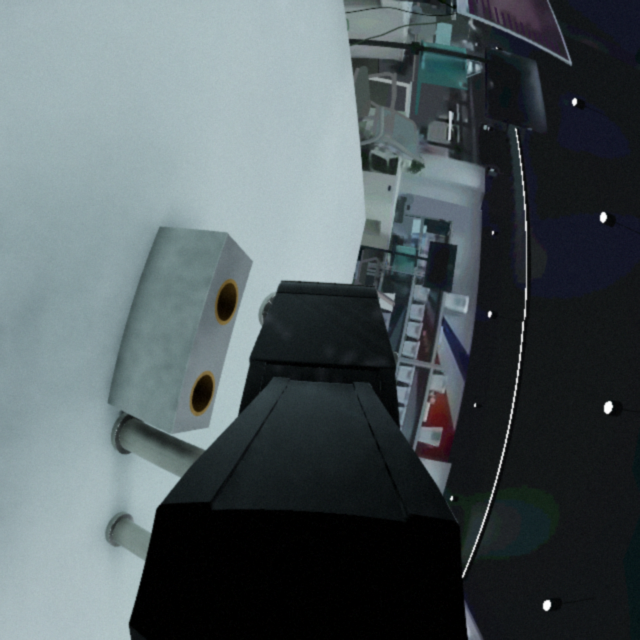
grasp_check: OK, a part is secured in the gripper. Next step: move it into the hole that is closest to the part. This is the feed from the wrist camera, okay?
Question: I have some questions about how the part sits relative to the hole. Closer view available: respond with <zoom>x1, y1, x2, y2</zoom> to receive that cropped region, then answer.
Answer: <zoom>190, 220, 320, 350</zoom>
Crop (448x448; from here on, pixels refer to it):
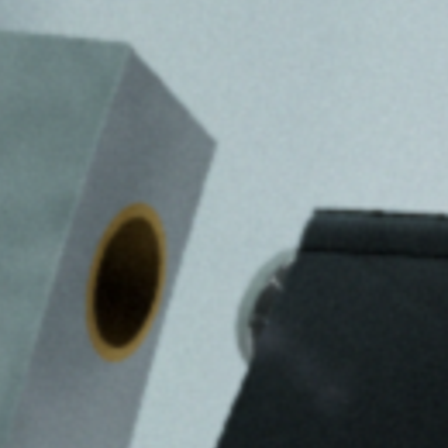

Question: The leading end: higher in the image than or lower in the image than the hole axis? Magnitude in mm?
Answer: Higher, 0.6 mm

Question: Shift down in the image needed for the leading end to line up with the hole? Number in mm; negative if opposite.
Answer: 0.6

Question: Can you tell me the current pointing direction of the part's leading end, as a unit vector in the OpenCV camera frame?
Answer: [-0.73, -0.35, 0.59]

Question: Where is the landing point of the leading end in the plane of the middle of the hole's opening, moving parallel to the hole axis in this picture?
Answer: (102, 273)

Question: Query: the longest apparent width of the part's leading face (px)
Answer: 140 px

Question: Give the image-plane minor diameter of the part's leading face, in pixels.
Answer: 98 px

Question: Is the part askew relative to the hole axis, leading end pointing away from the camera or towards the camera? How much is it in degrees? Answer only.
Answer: Away, 26°

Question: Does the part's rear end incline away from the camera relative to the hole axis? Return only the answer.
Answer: No

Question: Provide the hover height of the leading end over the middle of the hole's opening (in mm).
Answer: 30.2 mm

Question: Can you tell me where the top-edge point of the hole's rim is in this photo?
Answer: (142, 217)

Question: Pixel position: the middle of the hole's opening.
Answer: (128, 282)

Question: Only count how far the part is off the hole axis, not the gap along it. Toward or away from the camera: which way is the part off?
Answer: Toward the camera

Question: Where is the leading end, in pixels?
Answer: (290, 311)
